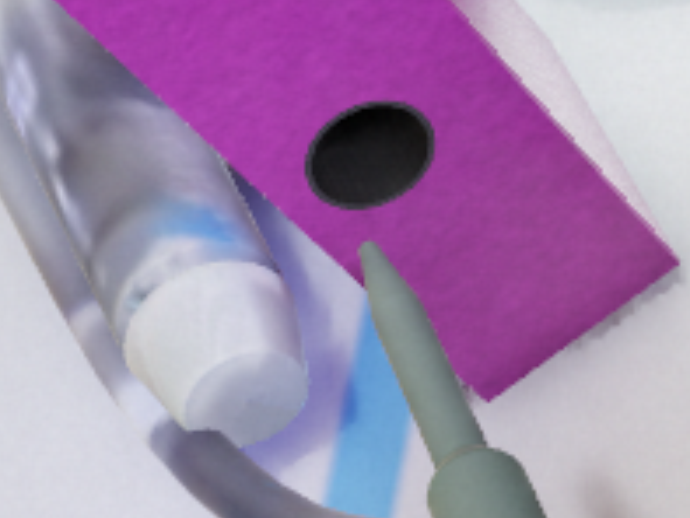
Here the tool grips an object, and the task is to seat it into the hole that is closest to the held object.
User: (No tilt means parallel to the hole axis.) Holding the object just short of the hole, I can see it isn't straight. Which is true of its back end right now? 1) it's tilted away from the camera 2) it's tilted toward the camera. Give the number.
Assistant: 2

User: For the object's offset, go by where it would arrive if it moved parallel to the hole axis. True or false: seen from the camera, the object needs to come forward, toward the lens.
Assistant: False

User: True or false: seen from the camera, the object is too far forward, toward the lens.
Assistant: True

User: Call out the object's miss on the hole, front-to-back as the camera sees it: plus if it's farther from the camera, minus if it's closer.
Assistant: -3.1 mm

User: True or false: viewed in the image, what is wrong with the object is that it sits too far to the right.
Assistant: False
